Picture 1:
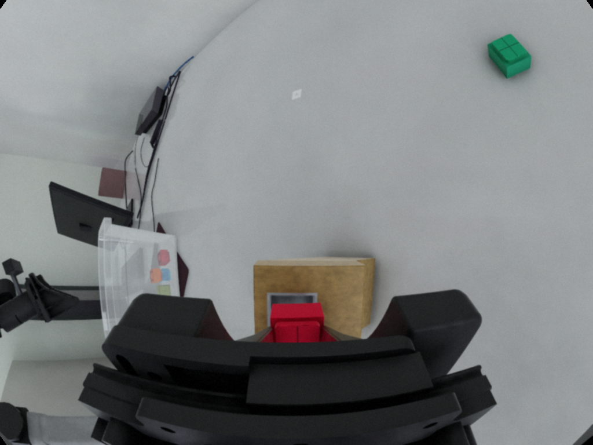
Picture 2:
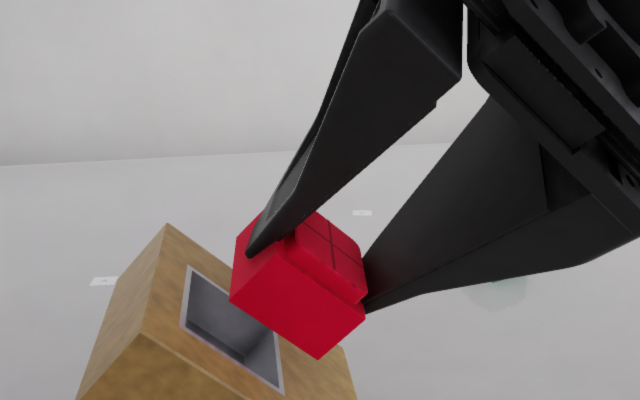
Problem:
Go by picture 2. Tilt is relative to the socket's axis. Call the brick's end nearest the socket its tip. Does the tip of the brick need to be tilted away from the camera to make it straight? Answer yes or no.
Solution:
no
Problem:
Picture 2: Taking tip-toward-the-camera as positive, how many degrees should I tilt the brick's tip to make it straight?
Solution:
8 degrees
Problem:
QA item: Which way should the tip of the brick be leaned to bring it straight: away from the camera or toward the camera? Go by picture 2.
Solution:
The tip should be leaned 8° toward the camera.
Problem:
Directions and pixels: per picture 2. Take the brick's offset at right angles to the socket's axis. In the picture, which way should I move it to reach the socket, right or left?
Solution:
left
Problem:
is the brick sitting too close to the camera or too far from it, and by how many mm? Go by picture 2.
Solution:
too far from the camera, 1.3 mm
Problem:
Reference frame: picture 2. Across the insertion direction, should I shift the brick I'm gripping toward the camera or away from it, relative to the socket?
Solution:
I should shift it toward the camera.
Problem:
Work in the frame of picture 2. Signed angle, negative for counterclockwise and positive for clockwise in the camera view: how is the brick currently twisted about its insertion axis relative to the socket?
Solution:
-2°
